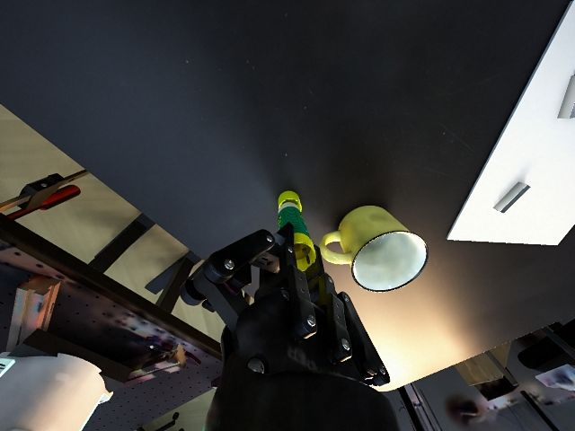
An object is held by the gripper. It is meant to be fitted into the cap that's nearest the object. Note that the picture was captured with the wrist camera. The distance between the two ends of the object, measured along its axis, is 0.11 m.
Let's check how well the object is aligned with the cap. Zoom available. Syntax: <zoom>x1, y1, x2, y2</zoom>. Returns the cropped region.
<zoom>250, 170, 350, 270</zoom>
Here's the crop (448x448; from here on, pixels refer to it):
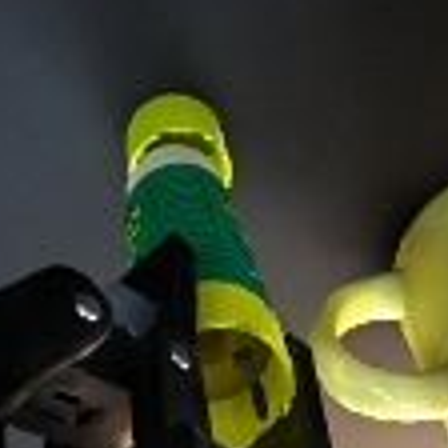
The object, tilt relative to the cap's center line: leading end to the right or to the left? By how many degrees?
1° left
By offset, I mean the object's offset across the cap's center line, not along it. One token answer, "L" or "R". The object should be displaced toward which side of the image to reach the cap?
R
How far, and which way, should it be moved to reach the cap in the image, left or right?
2.7 mm right
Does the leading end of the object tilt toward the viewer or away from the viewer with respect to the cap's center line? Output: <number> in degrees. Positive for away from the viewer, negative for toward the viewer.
6
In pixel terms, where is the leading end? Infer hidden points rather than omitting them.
(172, 183)
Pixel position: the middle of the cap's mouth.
(180, 175)
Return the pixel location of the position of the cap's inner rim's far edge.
(186, 215)
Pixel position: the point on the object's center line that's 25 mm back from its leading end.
(179, 216)
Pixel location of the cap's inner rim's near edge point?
(173, 132)
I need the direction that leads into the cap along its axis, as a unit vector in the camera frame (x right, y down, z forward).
[-0.07, -0.47, 0.88]
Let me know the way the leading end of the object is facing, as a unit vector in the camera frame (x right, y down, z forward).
[-0.07, -0.37, 0.93]
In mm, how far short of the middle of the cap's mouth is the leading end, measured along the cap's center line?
Hard to tell from this far: roughly 0 to 28 mm. A closer look would settle it.
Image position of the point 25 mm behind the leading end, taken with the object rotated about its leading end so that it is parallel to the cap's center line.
(178, 225)
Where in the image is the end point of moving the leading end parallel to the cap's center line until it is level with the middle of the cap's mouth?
(171, 177)
